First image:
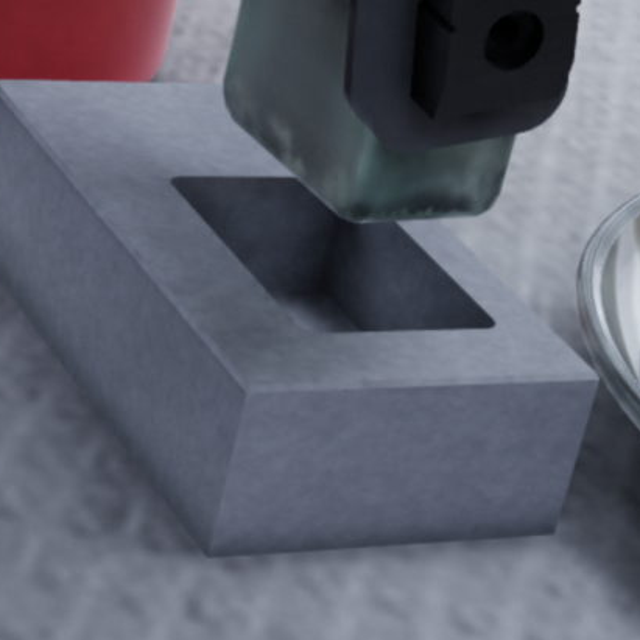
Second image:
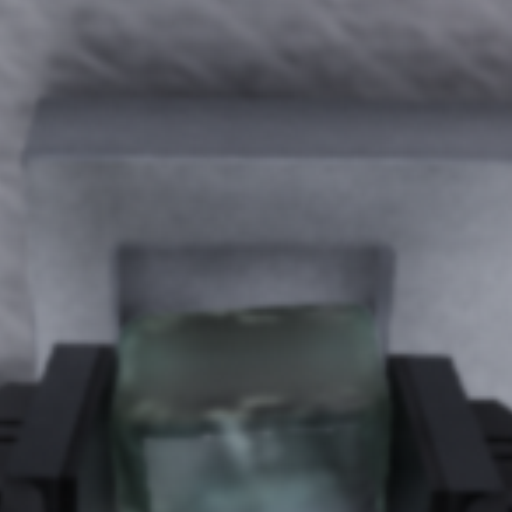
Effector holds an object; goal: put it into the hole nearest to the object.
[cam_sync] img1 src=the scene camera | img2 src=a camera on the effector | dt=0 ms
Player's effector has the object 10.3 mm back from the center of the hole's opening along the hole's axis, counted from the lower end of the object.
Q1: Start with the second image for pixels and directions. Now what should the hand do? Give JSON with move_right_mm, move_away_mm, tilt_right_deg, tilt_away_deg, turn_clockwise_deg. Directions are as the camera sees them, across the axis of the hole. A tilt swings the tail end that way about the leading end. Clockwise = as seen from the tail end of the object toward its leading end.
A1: {"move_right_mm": 0.4, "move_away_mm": 0.1, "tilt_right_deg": 1, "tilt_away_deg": 0, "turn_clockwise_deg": 5}

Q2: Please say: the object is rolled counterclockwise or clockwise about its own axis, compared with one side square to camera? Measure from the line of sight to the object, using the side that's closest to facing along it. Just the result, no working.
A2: Counterclockwise

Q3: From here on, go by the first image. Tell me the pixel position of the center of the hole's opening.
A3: (329, 250)

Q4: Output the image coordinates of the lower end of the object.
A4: (350, 167)

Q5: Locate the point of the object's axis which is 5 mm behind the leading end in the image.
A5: (361, 125)

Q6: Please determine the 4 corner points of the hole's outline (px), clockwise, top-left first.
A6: (164, 176), (350, 177), (502, 328), (304, 333)

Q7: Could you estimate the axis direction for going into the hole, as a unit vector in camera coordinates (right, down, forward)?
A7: [-0.22, 0.89, 0.41]

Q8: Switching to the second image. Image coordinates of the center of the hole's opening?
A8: (251, 323)

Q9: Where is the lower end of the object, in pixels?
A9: (250, 366)

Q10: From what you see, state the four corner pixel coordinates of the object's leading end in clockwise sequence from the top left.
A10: (127, 309), (363, 295), (367, 419), (142, 433)

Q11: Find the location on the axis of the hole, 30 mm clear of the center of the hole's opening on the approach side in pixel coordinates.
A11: (257, 461)

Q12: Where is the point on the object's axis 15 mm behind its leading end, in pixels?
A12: (252, 436)

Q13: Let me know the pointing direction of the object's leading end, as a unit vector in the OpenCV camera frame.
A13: [0.00, -0.47, 0.88]

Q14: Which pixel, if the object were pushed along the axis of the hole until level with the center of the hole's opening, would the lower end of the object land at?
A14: (248, 323)

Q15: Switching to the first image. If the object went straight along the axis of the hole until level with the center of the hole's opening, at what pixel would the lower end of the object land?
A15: (329, 251)

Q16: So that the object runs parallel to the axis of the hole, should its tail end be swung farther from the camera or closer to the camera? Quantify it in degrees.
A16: 0 degrees
